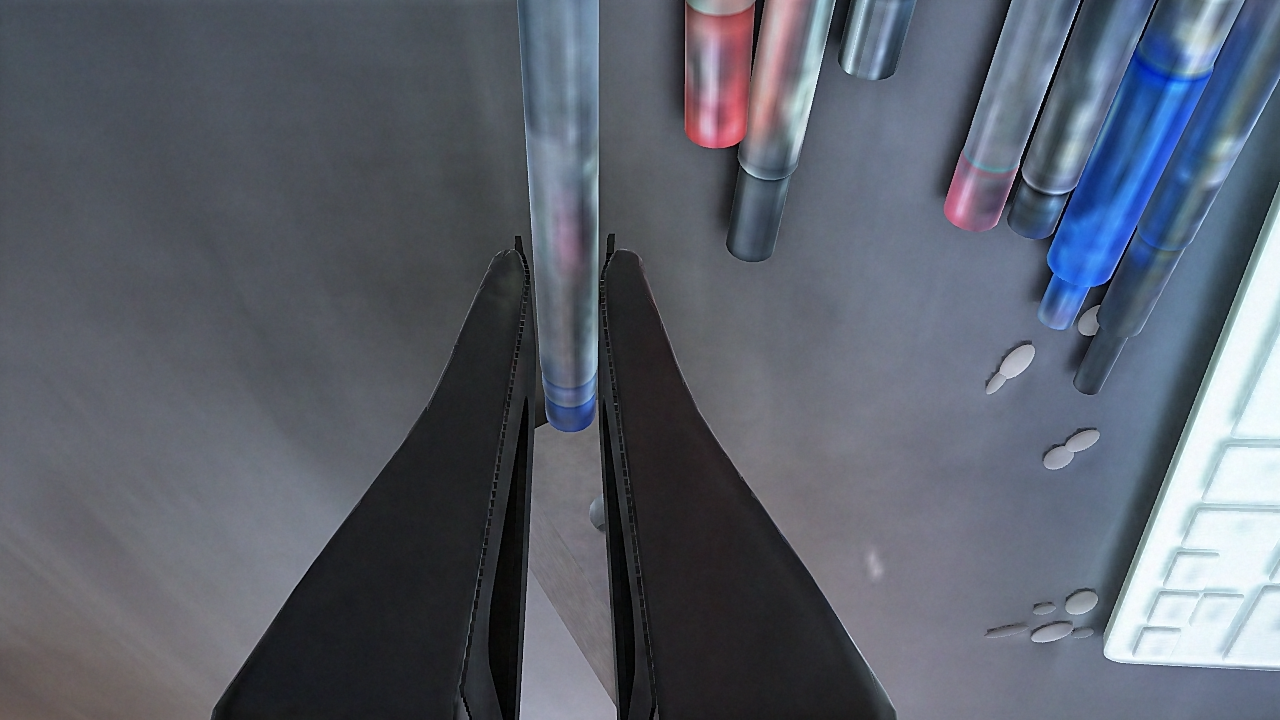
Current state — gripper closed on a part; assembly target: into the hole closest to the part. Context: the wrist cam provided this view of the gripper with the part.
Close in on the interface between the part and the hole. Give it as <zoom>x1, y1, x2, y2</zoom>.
<zoom>460, 240, 830, 610</zoom>
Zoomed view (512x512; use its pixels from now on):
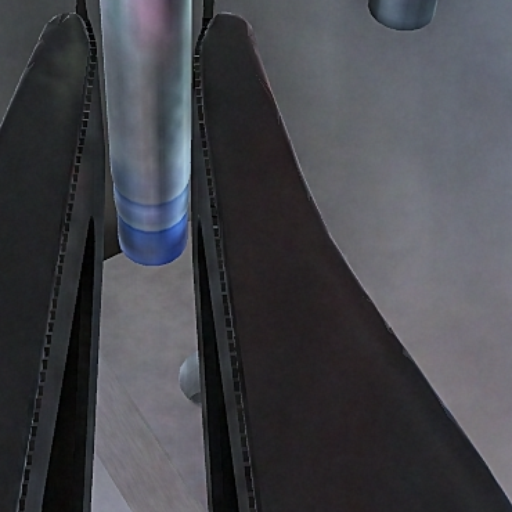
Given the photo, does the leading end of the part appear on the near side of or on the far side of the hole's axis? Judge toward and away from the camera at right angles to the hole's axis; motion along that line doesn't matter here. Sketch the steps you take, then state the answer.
Leading end at (153, 241), hole at (214, 377)
Gap along the axis ≈ 35.2 mm
Pushed straight in, it lands at (158, 407)
Its miss has a component of 29.9 px to the near side
Scale that way ≈ 6.65 px/mm
Offset = 29.9 / 6.65 = 4.5 mm
Final answer: near side
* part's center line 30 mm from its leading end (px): (147, 52)
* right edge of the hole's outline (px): (250, 377)
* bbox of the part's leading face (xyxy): [119, 214, 187, 268]
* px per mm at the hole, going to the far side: 6.5
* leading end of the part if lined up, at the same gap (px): (218, 209)
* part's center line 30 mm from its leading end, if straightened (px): (147, 50)
